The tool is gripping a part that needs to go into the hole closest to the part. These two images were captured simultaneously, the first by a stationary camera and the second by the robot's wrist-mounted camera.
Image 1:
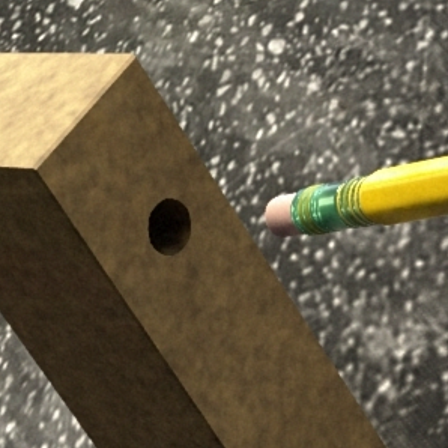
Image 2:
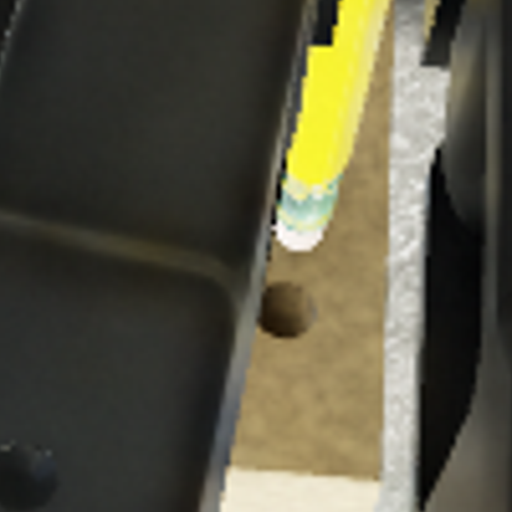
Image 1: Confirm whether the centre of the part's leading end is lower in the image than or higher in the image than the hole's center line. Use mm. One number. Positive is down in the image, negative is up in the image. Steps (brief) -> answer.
Leading end at x=279, y=217, hole at x=169, y=227
Gap along the axis ≈ 26.4 mm
Pushed straight in, it lands at x=162, y=210
Its miss has a component of 16.5 px up in the image
Scale that way ≈ 6.4 px/mm
Offset = 16.5 / 6.4 = 2.6 mm
=> -2.6
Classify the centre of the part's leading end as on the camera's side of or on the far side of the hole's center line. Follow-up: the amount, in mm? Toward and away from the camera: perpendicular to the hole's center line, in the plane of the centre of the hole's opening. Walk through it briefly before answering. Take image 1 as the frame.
Image 1: leading end at x=279, y=217, hole at x=169, y=227
Image 2: leading end at x=298, y=228, hole at x=284, y=310
Let g be the gap along the axis, d the offset away from image 1's camera, and s the offset downward in image 1
s ≈ -2.6 mm
In image 1 it looks 16.2 mm out along the axis: 0.66 g + 0.75 d = 16.2
In image 2 it looks -0.3 mm across the axis (right is positive): -0.78 d + 0.63 s = -0.3
Solving: g = 26.5 mm, d = -1.7 mm
=> 1.7 mm to the camera's side
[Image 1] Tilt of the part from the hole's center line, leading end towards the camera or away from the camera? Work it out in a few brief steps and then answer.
Leading end at x=279, y=217
30 mm back along its center line: x=406, y=193
If it were straight, that would be at x=425, y=226
The difference has a component of 18.5 px towards the camera
At about 4.94 px/mm, that's 18.5 / 4.94 = 3.7 mm
Its tail end leans asin(3.7 / 30) = 7° that way, so its leading end points away from the camera
=> Away
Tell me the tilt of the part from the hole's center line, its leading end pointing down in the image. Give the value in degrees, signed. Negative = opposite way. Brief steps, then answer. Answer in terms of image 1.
Leading end at x=279, y=217
30 mm back along its center line: x=406, y=193
If it were straight, that would be at x=425, y=226
The difference has a component of 31.9 px up in the image
At about 7.09 px/mm, that's 31.9 / 7.09 = 4.5 mm
Its tail end leans asin(4.5 / 30) = 9° that way, so its leading end points down in the image
=> 9
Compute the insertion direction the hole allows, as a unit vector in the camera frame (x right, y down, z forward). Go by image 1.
[-0.63, -0.08, 0.78]
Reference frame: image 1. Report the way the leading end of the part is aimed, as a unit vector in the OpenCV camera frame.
[-0.53, 0.07, 0.85]
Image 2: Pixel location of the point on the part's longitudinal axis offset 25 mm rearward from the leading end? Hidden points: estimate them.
x=314, y=151
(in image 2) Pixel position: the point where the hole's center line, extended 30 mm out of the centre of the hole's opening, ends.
x=308, y=194
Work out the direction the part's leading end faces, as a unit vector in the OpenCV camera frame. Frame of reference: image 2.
[-0.09, 0.43, 0.90]
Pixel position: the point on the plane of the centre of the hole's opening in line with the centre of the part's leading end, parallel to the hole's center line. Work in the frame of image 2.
x=279, y=328
